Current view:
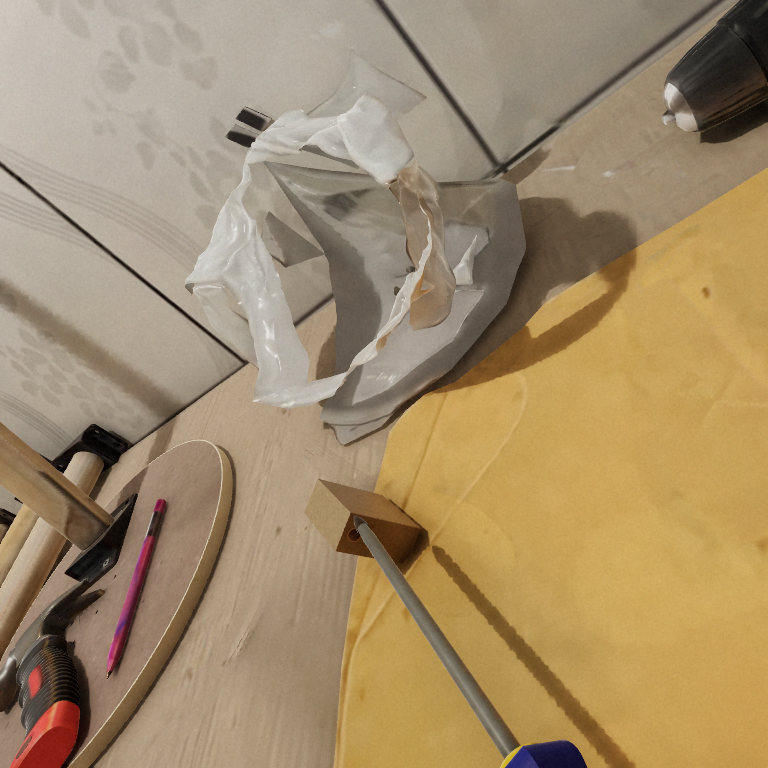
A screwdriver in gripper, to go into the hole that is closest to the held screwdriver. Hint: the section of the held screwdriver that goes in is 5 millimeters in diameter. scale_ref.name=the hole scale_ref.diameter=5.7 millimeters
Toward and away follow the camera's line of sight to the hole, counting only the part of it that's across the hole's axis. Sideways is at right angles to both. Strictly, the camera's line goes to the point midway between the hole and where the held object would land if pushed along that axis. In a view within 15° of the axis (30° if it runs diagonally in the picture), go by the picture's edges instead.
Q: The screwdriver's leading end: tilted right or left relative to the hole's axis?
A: Right

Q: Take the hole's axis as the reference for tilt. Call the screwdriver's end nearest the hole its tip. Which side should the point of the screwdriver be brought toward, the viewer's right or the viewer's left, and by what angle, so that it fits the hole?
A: The viewer's left, 6°

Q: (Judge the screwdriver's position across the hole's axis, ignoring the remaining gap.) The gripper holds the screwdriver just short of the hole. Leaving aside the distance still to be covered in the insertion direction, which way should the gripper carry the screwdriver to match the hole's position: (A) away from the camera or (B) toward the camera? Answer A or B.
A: A
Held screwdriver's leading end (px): [355, 516]
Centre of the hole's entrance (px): [354, 534]
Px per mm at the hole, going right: 2.5
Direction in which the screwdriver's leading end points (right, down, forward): [-0.36, -0.28, 0.89]
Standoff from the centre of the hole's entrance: 2.2 mm
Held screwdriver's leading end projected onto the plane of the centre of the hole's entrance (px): [353, 514]
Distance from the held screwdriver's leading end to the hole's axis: 9.3 mm
